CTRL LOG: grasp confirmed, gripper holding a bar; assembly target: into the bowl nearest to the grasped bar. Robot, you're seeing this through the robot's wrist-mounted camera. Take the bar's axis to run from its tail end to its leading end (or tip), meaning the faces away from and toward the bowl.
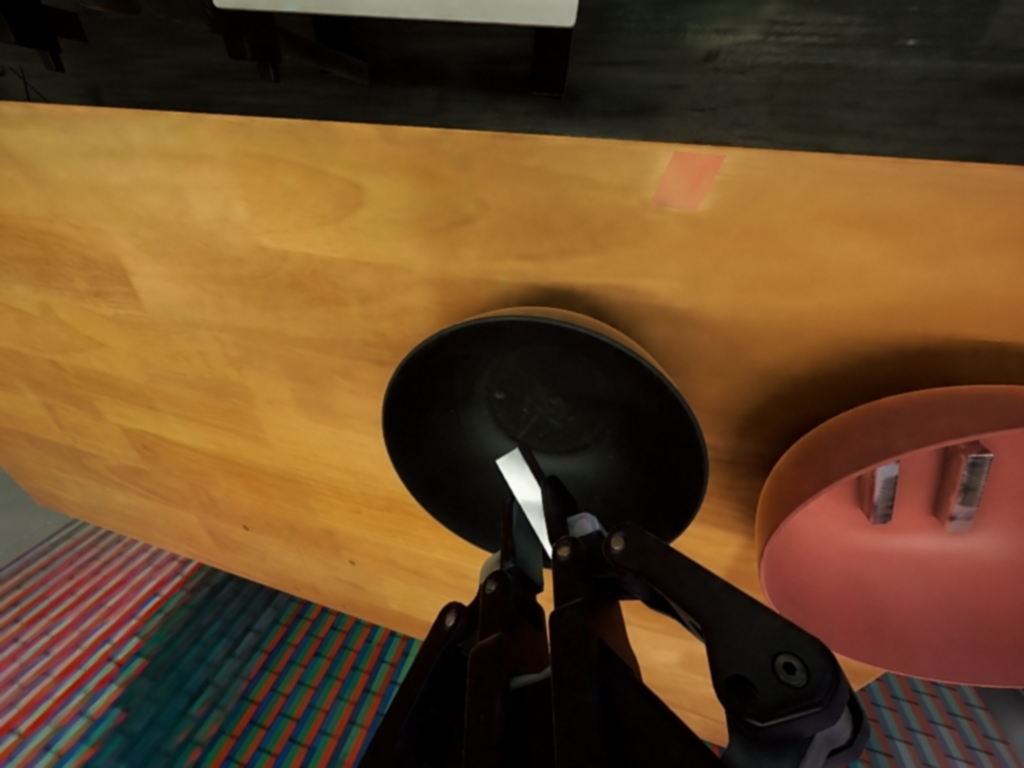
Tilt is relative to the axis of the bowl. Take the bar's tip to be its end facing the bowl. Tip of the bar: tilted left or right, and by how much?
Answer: Right by 6°
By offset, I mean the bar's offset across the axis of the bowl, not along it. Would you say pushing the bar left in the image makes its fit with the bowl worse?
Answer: No
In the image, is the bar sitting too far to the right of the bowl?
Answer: Yes
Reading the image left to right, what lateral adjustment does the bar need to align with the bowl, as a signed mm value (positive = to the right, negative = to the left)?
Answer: -12.2 mm
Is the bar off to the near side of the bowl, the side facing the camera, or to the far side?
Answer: far
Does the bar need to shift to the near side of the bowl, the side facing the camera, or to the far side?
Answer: near
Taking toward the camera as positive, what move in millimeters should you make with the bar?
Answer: 1.1 mm
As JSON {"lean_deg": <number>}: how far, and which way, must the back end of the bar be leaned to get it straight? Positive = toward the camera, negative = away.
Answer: {"lean_deg": -31}
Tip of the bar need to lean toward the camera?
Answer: Yes
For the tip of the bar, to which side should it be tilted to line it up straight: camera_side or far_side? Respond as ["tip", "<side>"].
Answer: ["tip", "camera_side"]
